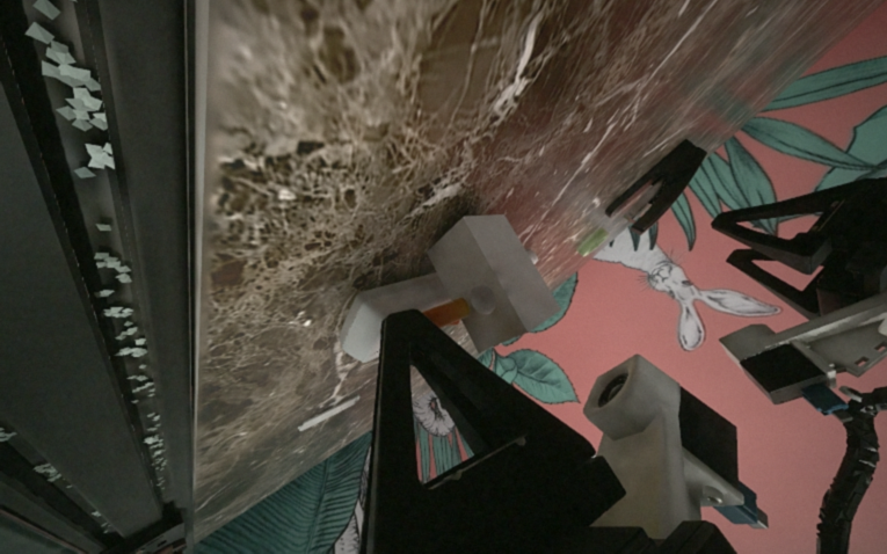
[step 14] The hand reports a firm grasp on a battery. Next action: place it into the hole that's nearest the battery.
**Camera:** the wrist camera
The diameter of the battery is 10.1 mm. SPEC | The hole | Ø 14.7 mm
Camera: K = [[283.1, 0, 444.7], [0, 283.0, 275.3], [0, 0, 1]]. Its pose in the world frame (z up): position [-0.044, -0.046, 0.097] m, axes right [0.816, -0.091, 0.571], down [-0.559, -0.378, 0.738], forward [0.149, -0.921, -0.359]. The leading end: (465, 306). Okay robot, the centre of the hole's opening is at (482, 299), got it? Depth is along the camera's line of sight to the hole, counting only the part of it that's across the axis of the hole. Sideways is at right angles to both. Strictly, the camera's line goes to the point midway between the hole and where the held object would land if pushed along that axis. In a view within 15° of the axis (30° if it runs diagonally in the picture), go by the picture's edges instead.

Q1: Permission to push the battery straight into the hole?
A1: Not yet. Swing the battery's back end 14° nearer to the camera, pivoting on its leading end. Shift the battery 10 mm nearer to the camera. Then slide it straight in.
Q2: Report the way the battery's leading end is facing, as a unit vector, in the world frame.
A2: [0.89, -0.46, 0.08]
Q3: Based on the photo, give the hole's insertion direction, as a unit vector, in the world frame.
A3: [0.76, -0.65, 0.00]
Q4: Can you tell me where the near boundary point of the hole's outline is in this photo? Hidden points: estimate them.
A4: (494, 294)
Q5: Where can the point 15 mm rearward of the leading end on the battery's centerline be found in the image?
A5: (440, 316)
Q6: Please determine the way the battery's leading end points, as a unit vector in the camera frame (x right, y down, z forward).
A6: [0.81, -0.26, 0.52]
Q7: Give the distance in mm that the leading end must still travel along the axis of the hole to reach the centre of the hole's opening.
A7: 2 mm
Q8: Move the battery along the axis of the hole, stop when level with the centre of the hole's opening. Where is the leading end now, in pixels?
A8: (467, 305)
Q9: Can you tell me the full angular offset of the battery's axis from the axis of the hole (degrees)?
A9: 14
